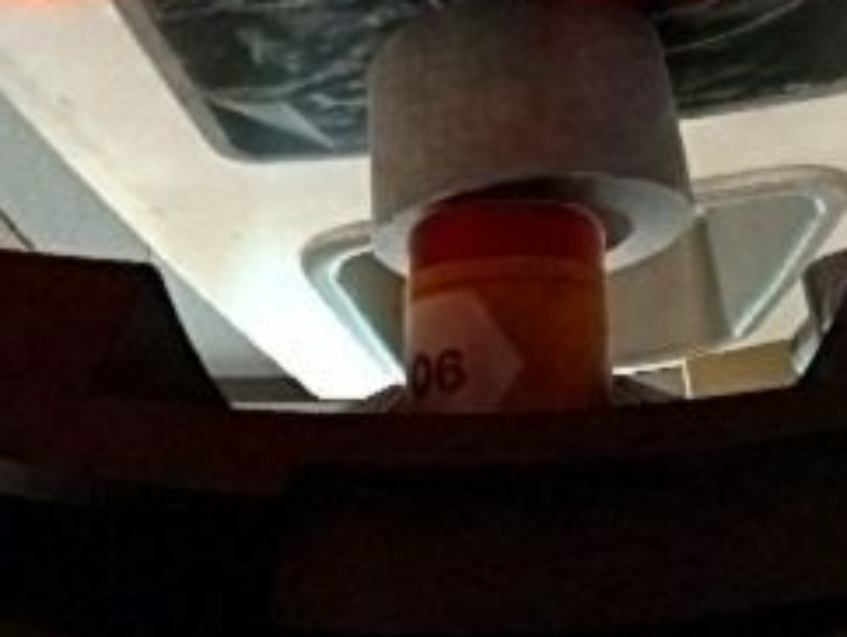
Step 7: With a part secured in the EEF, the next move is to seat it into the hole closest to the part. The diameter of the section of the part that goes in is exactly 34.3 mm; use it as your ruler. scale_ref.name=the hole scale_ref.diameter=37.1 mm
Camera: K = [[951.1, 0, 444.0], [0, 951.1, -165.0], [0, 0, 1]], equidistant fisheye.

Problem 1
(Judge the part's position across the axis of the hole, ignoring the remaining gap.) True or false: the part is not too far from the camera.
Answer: True

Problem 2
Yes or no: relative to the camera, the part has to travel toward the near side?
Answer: No
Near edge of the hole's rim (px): (533, 205)
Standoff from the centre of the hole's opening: 1 mm

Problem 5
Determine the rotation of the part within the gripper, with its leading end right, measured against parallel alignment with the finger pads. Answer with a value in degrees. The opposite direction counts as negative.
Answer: 0

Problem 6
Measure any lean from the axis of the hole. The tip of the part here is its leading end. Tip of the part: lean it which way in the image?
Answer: Left

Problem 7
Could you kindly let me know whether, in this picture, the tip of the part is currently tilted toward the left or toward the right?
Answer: The tip is tilted toward the right.
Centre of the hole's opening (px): (535, 240)
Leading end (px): (505, 228)

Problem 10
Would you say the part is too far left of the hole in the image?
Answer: Yes
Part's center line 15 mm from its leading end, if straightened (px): (513, 309)
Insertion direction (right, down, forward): [-0.06, -0.71, 0.70]
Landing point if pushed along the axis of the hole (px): (504, 220)
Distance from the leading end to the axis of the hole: 14 mm
